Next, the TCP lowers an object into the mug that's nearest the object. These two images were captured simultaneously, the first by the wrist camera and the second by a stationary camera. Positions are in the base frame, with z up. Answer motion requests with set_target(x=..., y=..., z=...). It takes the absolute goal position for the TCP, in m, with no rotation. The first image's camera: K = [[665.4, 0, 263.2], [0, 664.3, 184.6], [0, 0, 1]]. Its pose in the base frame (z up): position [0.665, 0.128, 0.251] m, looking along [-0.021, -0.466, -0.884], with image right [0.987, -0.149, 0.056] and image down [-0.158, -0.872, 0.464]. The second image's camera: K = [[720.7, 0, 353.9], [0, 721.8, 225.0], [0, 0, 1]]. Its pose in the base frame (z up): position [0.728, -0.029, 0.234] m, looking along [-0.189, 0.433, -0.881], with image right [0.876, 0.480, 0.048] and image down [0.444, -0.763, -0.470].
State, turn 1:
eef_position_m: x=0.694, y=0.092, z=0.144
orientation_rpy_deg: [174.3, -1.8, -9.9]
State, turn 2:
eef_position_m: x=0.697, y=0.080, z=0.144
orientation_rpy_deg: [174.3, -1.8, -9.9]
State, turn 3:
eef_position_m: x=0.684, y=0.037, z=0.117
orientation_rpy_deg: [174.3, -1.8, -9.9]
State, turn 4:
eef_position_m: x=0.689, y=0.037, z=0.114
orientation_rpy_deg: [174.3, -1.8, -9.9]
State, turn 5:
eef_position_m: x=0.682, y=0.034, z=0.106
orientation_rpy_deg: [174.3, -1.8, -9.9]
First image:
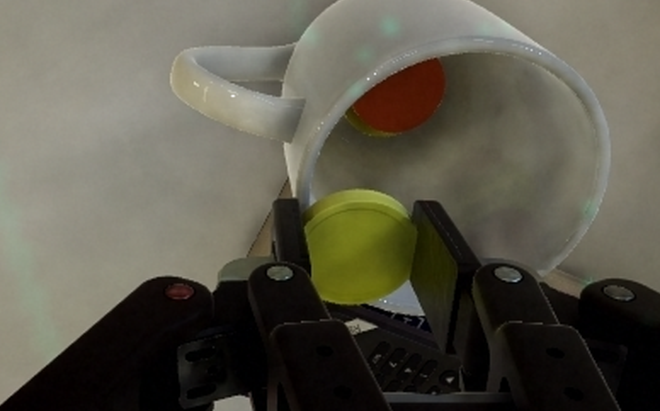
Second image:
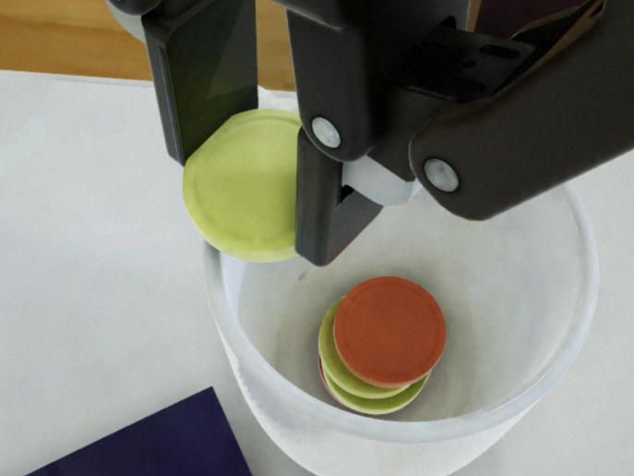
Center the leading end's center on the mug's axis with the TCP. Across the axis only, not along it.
set_target(x=0.710, y=0.041, z=0.106)
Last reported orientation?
[174.3, -1.8, -9.9]
